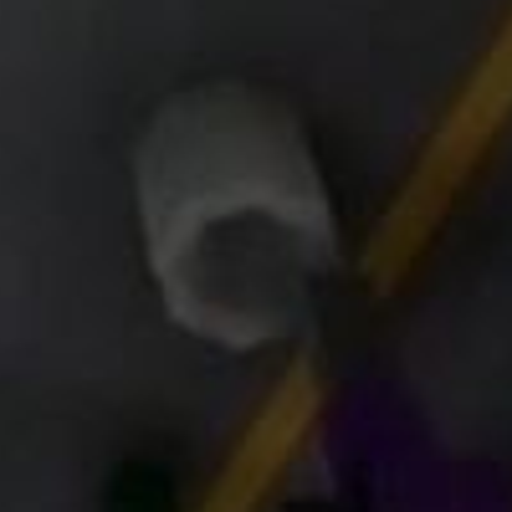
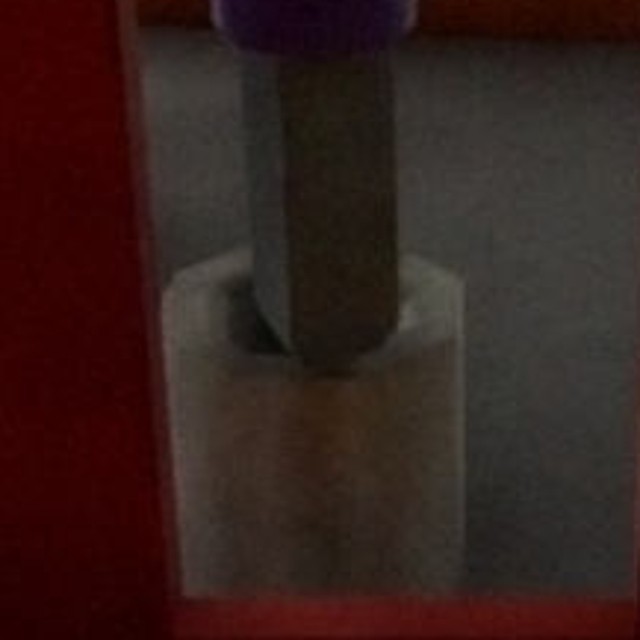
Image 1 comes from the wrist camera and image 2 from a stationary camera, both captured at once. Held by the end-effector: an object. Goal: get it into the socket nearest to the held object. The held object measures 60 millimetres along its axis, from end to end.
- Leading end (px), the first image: (330, 289)
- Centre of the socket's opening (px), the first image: (249, 265)
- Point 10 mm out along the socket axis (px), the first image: (262, 317)
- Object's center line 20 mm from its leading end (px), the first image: (364, 400)
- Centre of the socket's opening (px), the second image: (311, 302)
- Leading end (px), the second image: (328, 344)
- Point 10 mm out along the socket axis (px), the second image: (306, 182)
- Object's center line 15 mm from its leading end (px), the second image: (320, 152)
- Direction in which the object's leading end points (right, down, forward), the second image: [-0.07, 0.89, 0.45]
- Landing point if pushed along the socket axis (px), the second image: (329, 365)
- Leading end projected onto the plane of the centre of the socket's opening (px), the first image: (327, 280)
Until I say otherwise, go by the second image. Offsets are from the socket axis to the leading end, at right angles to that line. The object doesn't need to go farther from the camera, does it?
Yes, it does.
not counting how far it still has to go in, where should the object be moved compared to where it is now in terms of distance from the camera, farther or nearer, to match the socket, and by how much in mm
farther, 9.6 mm
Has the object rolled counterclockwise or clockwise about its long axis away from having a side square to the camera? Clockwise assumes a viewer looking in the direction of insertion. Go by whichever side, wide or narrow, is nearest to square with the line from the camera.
Counterclockwise
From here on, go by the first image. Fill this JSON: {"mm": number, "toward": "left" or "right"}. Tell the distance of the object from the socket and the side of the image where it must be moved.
{"mm": 8.5, "toward": "left"}
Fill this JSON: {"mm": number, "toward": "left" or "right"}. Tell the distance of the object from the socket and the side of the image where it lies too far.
{"mm": 8.5, "toward": "right"}
